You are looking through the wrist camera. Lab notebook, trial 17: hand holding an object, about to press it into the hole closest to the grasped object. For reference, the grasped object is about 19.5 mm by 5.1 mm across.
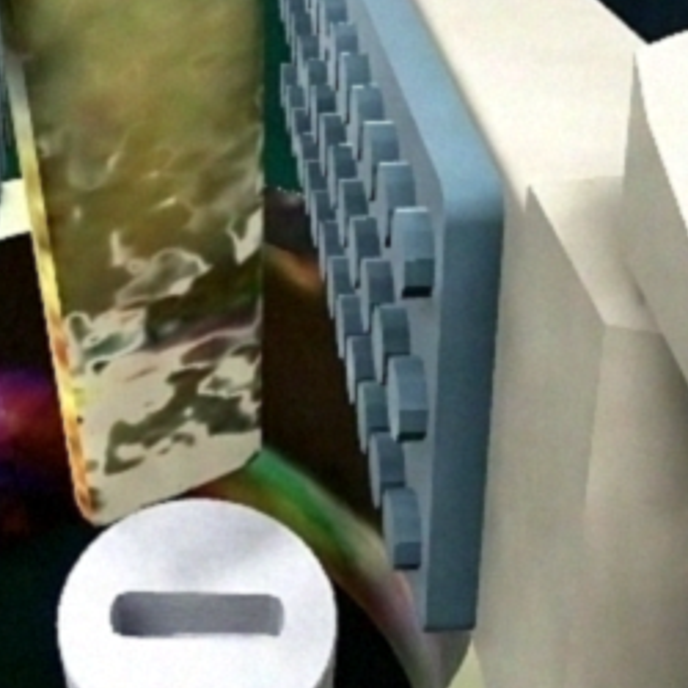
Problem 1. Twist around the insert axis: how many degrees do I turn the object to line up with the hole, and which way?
27.4°, clockwise

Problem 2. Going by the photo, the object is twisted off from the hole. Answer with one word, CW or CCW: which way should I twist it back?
CW

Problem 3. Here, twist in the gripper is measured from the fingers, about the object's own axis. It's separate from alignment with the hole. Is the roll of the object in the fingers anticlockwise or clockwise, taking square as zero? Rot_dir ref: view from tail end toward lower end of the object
anticlockwise

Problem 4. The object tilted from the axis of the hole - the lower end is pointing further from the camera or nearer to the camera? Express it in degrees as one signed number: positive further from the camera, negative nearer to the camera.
0.6

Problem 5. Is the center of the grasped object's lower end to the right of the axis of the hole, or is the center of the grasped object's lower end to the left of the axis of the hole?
left

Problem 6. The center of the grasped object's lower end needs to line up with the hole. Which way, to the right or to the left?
right

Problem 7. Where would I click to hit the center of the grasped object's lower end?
[169, 481]

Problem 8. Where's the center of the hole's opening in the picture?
[197, 615]

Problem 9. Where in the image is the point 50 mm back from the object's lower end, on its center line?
[142, 122]

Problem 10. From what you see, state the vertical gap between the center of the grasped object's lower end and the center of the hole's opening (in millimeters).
29.2 mm

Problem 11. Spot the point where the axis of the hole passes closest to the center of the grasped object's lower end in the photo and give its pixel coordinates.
[189, 476]

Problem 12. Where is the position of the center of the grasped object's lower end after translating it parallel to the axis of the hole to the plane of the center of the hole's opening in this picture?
[179, 620]
